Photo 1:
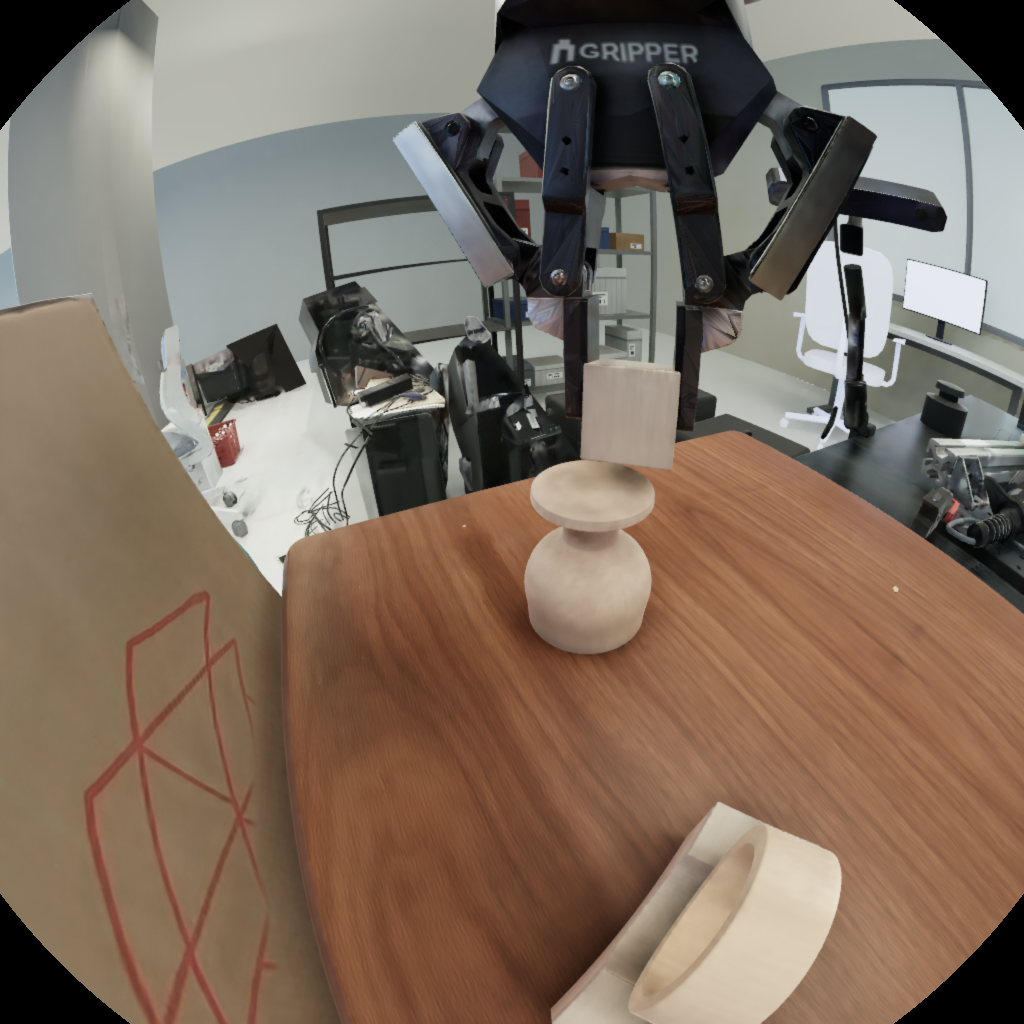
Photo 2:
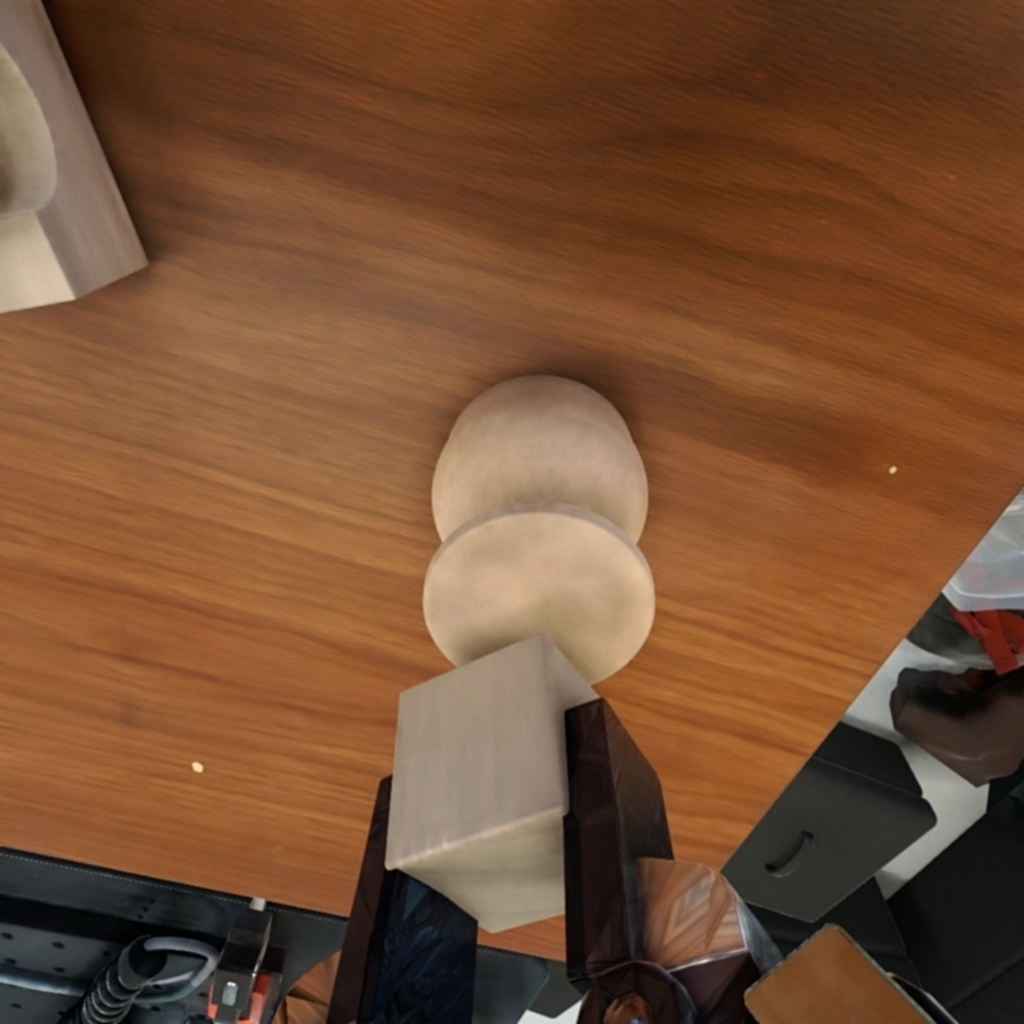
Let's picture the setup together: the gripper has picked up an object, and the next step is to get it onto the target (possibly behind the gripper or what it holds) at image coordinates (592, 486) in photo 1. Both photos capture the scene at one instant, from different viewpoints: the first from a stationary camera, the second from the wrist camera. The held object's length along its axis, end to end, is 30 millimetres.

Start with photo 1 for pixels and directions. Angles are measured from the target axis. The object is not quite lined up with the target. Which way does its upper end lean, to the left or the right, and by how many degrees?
To the right, 2°
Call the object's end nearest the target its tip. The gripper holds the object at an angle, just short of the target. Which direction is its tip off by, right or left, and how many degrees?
Left, 2 degrees
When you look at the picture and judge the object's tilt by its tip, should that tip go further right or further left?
The tip should go further right.
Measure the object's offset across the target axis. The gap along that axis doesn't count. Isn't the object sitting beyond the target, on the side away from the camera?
Yes
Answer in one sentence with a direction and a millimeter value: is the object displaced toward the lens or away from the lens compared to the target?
It is displaced 8.3 mm away from the lens.
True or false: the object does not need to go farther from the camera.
True
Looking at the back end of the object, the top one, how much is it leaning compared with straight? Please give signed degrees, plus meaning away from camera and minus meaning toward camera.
+9°
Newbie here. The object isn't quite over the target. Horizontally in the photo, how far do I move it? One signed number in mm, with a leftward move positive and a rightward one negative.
+11.6 mm
